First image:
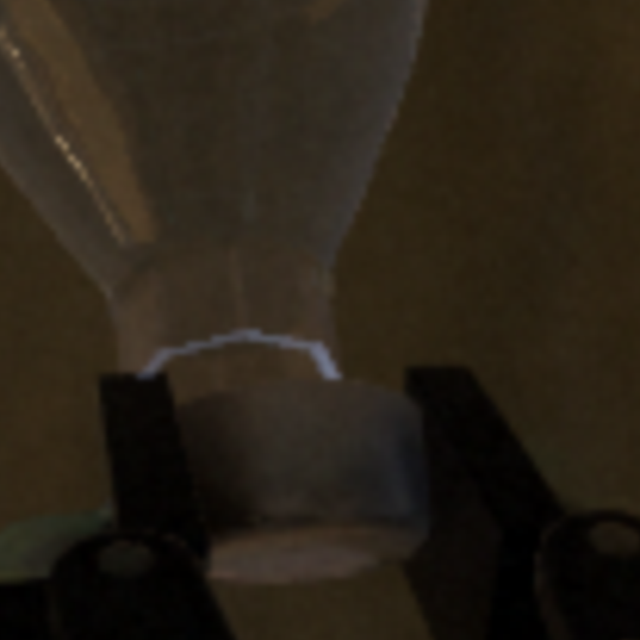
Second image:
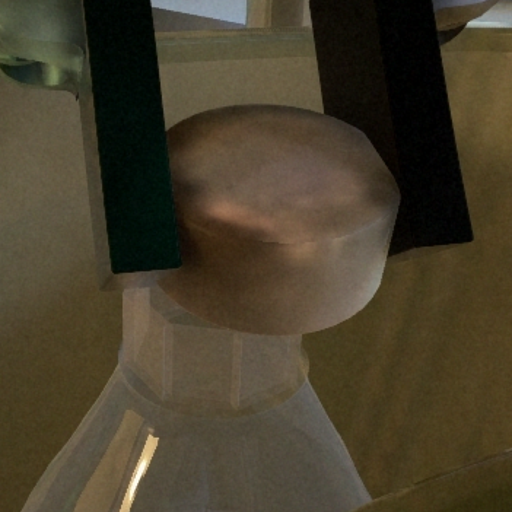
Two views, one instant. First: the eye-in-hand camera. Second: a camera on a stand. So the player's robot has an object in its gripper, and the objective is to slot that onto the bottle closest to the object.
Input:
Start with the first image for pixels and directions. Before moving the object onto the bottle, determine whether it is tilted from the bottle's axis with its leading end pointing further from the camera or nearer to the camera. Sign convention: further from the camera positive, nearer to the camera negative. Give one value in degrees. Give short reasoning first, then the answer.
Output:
Leading end at (287, 421)
10 mm back along its center line: (294, 515)
If it were straight, that would be at (299, 509)
The difference has a component of 7.1 px further from the camera
At about 4.17 px/mm, that's 7.1 / 4.17 = 1.7 mm
Its back end leans asin(1.7 / 10) = 10° that way, so its leading end points nearer to the camera
=> -10
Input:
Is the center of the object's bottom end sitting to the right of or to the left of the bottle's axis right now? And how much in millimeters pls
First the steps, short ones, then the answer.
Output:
Leading end at (287, 421), bottle at (233, 389)
Gap along the axis ≈ 3.6 mm
Pushed straight on, it lands at (283, 390)
Its miss has a component of 49.8 px to the right
Scale that way ≈ 9.65 px/mm
Offset = 49.8 / 9.65 = 5.2 mm
=> right, 5.2 mm
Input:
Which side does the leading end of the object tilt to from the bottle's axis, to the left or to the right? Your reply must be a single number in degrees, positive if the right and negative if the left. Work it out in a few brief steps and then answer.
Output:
Leading end at (287, 421)
10 mm back along its center line: (294, 515)
If it were straight, that would be at (299, 509)
The difference has a component of 5.2 px to the left
At about 9.92 px/mm, that's 5.2 / 9.92 = 0.5 mm
Its back end leans asin(0.5 / 10) = 3° that way, so its leading end points to the right
=> 3
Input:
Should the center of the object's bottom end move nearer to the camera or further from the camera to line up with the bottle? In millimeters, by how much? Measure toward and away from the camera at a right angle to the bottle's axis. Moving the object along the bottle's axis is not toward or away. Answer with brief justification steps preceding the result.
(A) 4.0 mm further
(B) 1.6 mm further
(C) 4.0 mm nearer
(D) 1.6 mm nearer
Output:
The first image: leading end at (287, 421), bottle at (233, 389)
The second image: leading end at (261, 258), bottle at (215, 284)
Let g be the gap along the axis, d the offset away from the first image's camera, and s the offset to the right in the first image
s ≈ 5.2 mm
In the first image it looks 3.9 mm out along the axis: 0.87 g + 0.49 d - 0.01 s = 3.9
In the second image it looks 3.5 mm out along the axis: 0.85 g - 0.48 d + 0.22 s = 3.5
Solving: g = 3.7 mm, d = 1.6 mm
=> D
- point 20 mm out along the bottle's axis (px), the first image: (254, 567)
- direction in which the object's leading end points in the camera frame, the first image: [-0.02, -0.95, 0.30]
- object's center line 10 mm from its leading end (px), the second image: (268, 190)
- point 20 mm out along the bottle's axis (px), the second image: (221, 132)
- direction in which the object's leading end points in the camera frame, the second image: [0.00, 0.80, 0.60]
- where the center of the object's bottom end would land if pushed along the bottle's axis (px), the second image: (259, 283)
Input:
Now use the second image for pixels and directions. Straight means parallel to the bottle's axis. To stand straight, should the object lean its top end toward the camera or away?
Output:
away
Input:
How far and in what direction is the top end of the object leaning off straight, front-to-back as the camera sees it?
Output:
10° toward the camera
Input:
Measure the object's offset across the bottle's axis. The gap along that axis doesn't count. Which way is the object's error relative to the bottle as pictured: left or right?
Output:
Right
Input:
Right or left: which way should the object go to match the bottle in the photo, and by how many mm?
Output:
Left, 5.3 mm
